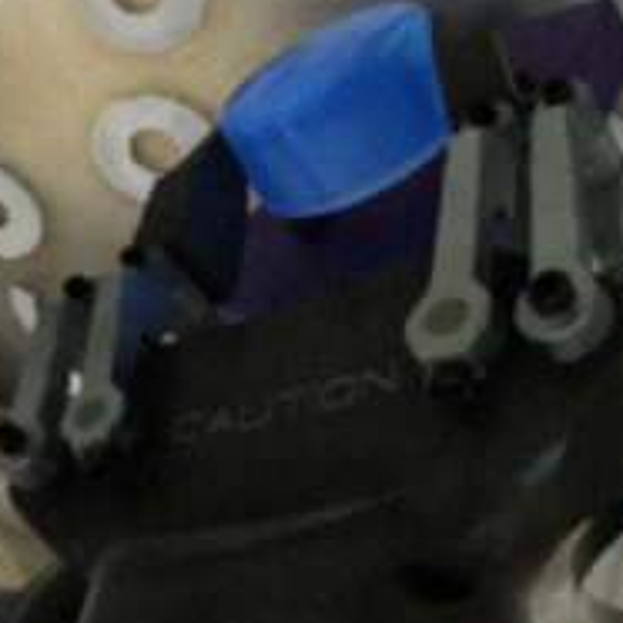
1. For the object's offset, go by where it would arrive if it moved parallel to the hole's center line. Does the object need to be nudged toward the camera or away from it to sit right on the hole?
Away from it

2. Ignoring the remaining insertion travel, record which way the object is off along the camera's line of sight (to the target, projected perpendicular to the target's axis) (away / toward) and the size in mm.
Toward, 19 mm
